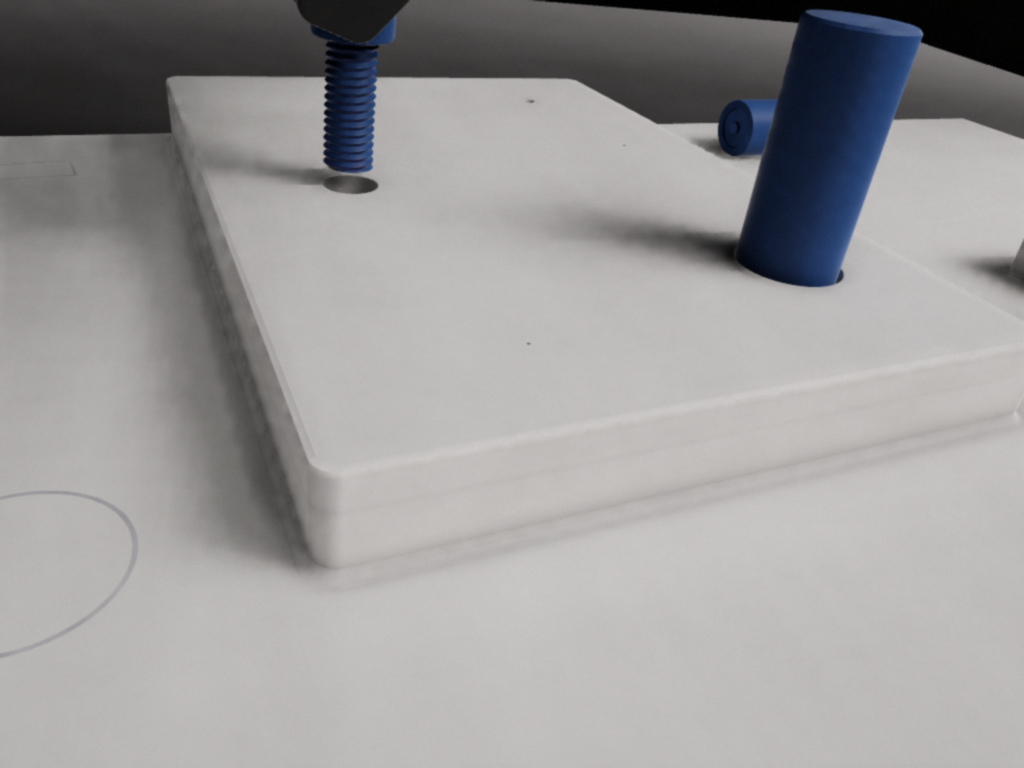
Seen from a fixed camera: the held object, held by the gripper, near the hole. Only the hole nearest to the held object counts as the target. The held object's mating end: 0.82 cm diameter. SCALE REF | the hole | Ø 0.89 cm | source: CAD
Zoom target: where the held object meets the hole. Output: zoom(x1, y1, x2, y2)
zoom(240, 20, 440, 220)
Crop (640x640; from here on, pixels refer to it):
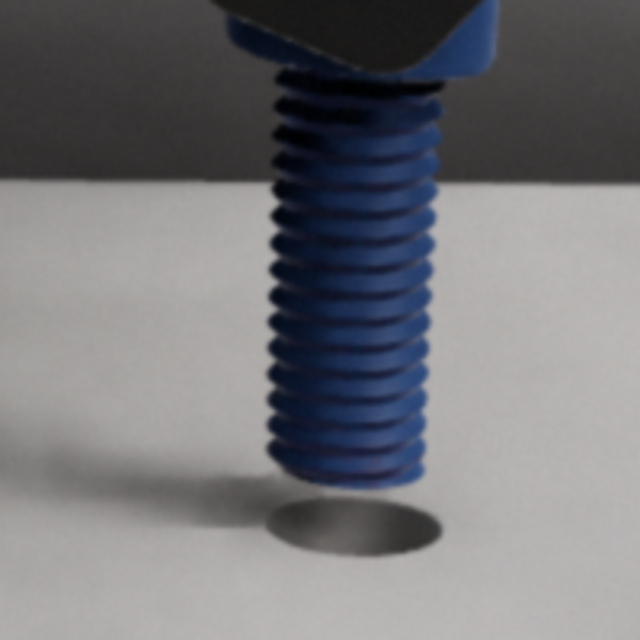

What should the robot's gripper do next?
It's lined up and straight, so push it straight in.
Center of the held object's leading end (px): (346, 465)
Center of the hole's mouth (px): (353, 524)
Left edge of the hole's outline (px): (266, 520)
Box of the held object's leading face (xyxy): [265, 440, 425, 492]
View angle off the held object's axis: 71.9°
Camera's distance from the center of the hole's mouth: 14.6 cm
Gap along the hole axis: 3 mm
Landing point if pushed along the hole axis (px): (346, 522)
